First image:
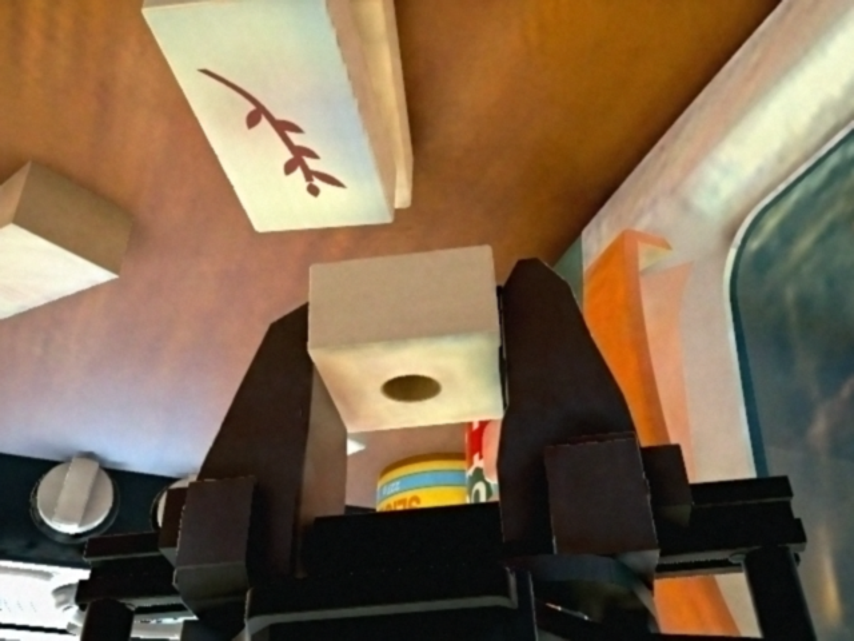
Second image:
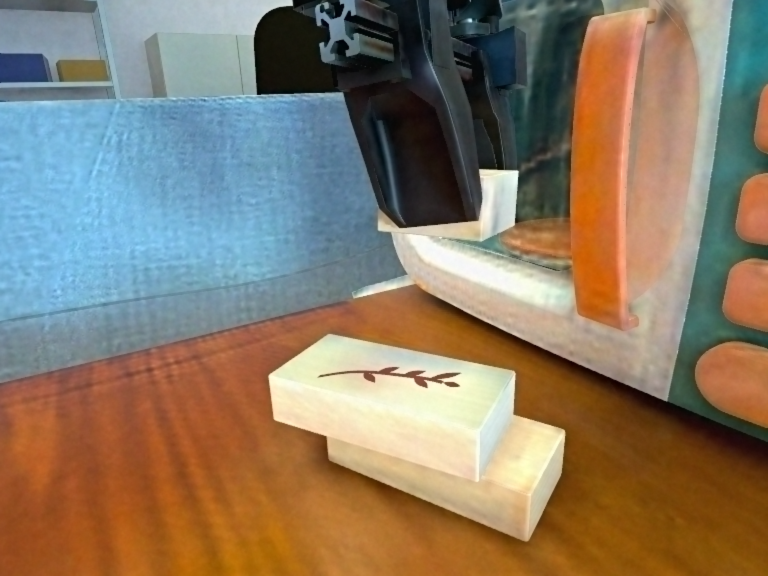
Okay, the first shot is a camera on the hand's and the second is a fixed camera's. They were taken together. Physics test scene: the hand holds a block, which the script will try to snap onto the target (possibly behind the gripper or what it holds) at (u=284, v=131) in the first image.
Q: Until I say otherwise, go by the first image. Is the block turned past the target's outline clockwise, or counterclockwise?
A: clockwise
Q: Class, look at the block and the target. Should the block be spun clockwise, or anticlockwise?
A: anticlockwise
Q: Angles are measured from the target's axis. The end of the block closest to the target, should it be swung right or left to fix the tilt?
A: It should be swung right.
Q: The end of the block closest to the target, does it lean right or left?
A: It leans left.
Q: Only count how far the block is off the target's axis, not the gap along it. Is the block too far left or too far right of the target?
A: right
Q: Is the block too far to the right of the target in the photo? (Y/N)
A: Y
